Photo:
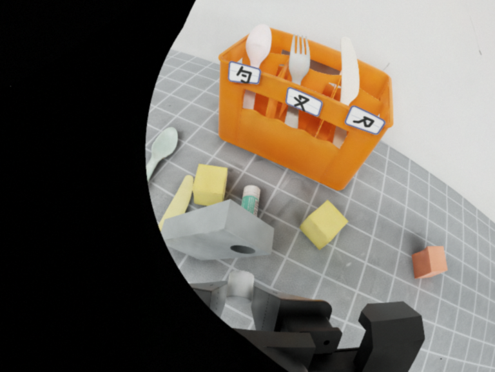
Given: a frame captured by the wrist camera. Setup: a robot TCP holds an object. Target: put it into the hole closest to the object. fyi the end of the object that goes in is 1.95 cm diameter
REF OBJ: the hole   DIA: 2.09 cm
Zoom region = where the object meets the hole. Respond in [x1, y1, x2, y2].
[190, 210, 290, 310]
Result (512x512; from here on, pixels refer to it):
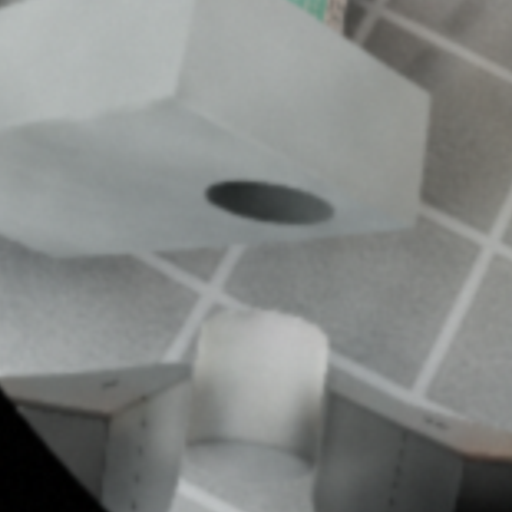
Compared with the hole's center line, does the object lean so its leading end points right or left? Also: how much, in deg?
1° left
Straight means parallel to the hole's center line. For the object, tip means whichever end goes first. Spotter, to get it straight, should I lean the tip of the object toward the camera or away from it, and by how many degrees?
Toward the camera, 13°
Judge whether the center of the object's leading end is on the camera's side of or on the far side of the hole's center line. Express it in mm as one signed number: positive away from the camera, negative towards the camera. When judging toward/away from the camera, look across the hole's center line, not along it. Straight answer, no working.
0.0
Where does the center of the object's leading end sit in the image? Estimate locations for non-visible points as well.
(264, 336)
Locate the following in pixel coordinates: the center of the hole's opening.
(269, 203)
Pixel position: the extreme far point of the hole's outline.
(266, 222)
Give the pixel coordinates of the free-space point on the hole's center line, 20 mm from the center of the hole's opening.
(249, 324)
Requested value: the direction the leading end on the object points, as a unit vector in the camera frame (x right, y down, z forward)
[0.11, -0.69, 0.72]
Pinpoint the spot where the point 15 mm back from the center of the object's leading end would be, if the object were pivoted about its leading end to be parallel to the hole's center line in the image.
(249, 430)
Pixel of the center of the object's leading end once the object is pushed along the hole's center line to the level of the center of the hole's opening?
(286, 206)
